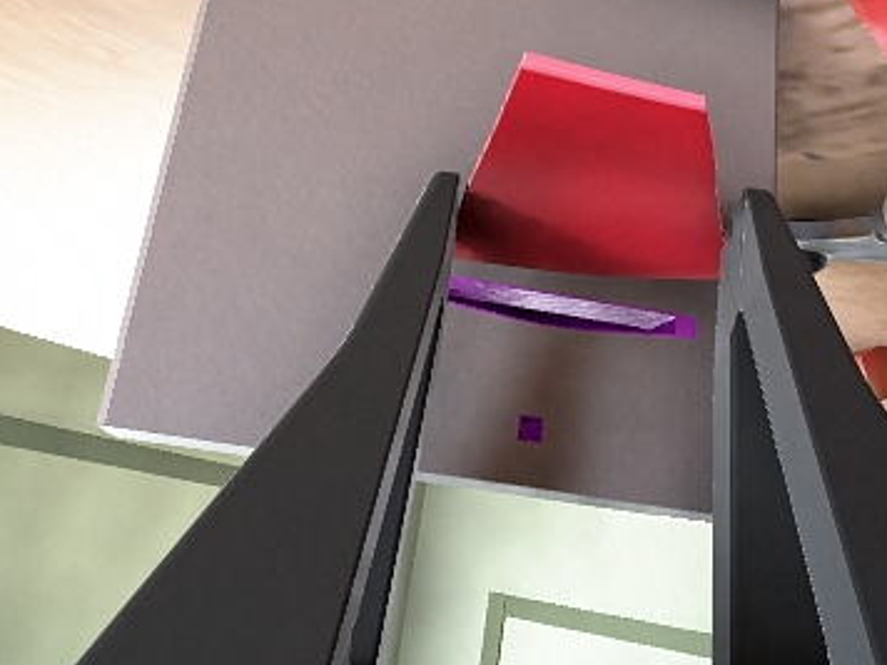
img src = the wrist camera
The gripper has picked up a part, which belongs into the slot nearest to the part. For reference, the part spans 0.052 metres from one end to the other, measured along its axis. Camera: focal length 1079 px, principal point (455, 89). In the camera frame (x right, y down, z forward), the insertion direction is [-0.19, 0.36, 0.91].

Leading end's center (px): (581, 268)
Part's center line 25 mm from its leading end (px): (591, 187)
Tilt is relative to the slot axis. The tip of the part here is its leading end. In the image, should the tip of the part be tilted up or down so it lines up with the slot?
up
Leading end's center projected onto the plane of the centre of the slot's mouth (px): (558, 285)
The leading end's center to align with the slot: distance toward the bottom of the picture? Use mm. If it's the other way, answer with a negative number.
3.6
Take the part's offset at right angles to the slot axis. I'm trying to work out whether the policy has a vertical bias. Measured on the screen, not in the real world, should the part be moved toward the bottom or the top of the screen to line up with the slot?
Bottom
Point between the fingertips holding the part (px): (594, 203)
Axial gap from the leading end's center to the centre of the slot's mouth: 12.4 mm
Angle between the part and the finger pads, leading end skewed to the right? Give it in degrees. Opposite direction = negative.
4
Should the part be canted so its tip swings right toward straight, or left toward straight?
Left
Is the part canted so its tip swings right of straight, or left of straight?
Right
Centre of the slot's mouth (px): (542, 308)
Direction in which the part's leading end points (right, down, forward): [0.05, 0.55, 0.84]
